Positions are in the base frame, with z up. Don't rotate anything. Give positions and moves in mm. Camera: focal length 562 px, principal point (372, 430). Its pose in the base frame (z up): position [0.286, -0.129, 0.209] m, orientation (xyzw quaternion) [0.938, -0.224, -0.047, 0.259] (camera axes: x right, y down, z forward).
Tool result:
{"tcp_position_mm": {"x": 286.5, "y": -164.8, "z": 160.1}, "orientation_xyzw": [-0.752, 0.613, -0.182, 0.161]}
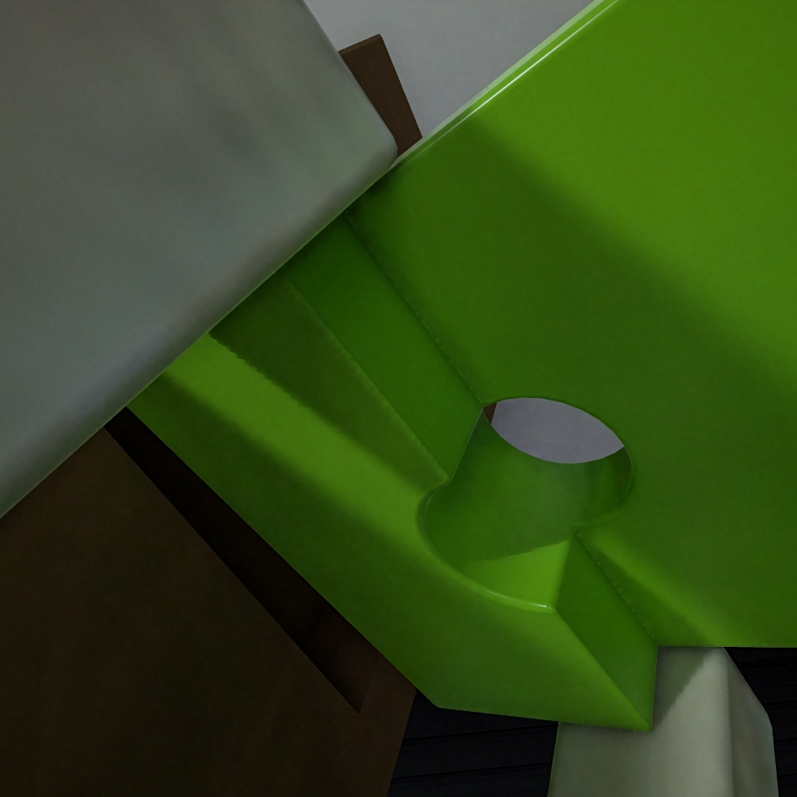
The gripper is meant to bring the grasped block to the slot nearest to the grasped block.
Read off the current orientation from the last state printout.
[-0.752, 0.613, -0.182, 0.161]

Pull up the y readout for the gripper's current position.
-164.8
